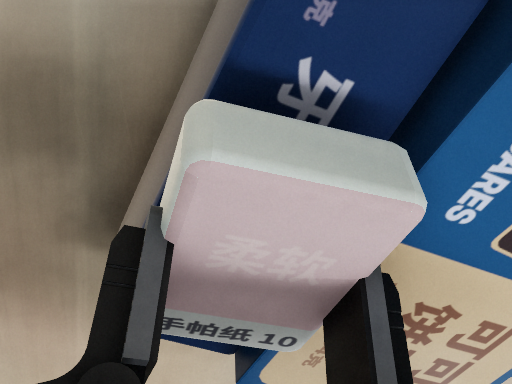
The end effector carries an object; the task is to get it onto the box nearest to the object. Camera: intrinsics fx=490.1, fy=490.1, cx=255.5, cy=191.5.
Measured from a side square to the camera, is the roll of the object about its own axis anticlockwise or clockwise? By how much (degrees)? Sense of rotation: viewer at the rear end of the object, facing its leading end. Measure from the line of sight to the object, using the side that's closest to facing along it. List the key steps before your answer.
Across its leading end, its midline runs from (163, 194) to (338, 232)
Square to the camera, that would run from (162, 215) to (347, 213)
So it's rolled about 20° clockwise
Answer: clockwise, 20 deg

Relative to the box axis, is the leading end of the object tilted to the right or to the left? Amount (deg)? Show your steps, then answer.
Leading end at (255, 214)
20 mm back along its center line: (255, 274)
If it were straight, that would be at (257, 267)
The difference has a component of 1.7 px to the left
At about 3.97 px/mm, that's 1.7 / 3.97 = 0.4 mm
Its rear end leans asin(0.4 / 20) = 1° that way, so its leading end points to the right
Answer: right, 1 deg

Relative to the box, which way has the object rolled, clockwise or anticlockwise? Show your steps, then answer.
Across its leading end, its midline runs from (163, 194) to (338, 232)
Matched to the box, that would run from (165, 189) to (335, 236)
So it's rolled about 5° anticlockwise
Answer: anticlockwise

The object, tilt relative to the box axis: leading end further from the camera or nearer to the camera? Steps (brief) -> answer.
If it were straight, the object would be seen about 42° from end-on
It's seen about 50° from end-on
Its rear end leans 50 - 42 = 8° further from the camera, so its leading end points nearer to the camera
Answer: nearer
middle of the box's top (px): (252, 194)
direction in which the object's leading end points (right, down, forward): [-0.01, -0.73, 0.68]
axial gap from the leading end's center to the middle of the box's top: 9.0 mm
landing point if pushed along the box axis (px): (254, 194)
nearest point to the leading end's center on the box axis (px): (253, 214)
